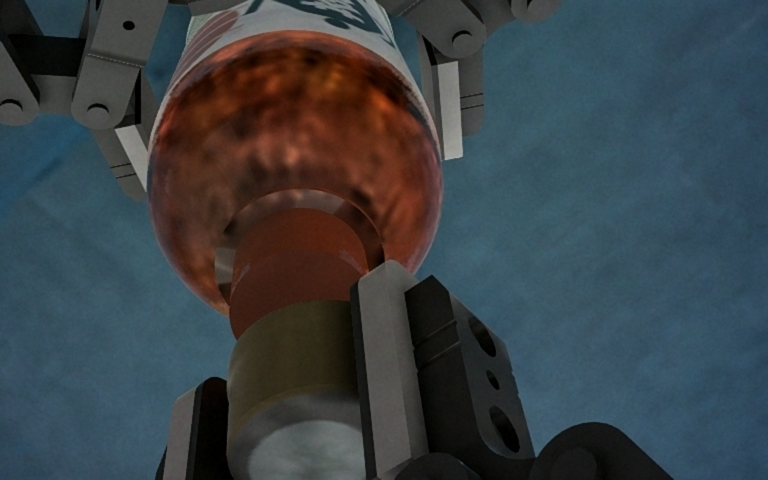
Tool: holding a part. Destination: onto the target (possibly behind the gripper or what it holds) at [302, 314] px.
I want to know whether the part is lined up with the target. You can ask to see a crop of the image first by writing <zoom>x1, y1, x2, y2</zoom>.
<zoom>150, 150, 480, 480</zoom>
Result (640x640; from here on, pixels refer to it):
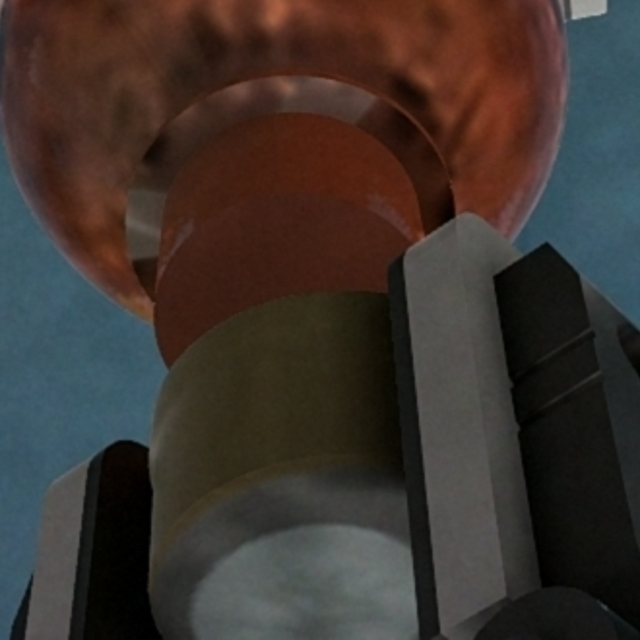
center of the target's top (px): x=295, y=318
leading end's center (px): x=341, y=427
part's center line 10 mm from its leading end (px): x=344, y=522
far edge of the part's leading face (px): x=349, y=550
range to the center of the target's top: 16.0 cm
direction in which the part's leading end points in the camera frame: [-0.07, -0.62, 0.78]
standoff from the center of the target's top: 15.1 mm
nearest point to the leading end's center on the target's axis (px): x=300, y=413
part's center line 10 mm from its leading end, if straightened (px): x=347, y=502
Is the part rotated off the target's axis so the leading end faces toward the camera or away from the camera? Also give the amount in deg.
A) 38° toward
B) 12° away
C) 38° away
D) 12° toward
D
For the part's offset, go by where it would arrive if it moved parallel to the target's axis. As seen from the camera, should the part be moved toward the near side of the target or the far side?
near
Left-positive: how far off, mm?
-3.3 mm
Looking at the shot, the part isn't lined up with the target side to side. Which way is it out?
Right
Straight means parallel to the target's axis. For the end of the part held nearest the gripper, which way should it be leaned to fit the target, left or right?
right
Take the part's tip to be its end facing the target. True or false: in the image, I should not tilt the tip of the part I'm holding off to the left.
False
